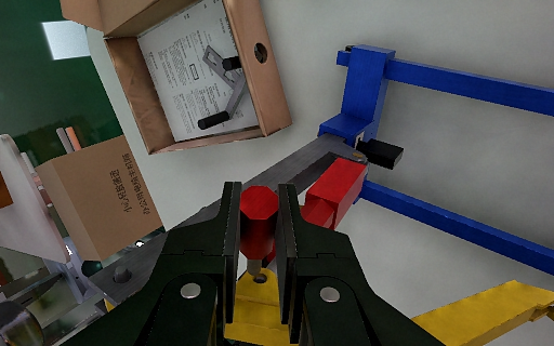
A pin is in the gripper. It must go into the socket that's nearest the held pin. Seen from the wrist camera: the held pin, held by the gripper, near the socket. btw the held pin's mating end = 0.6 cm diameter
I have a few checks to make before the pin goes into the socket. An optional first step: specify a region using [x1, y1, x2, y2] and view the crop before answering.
[200, 200, 330, 330]
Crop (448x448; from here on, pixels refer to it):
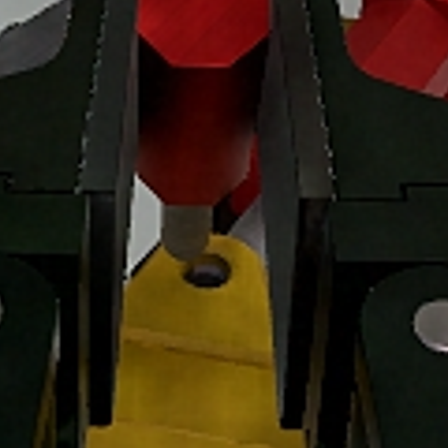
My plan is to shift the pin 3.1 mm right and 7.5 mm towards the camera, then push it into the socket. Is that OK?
Not yet. That move goes the wrong way. Tilt the pin's tail end 25° away from the camera, pivoting on its leading end. Move the pin 3.1 mm right and 7.5 mm away from the camera. Then guide it straight in.
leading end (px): (184, 243)
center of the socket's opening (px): (207, 267)
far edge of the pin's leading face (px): (186, 223)
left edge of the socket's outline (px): (182, 266)
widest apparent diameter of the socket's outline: 49 px
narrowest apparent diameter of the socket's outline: 36 px
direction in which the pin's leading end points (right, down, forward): [-0.08, 0.59, 0.80]
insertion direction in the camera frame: [-0.08, 0.87, 0.48]
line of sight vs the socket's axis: 45°
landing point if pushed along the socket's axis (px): (180, 309)
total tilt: 25°
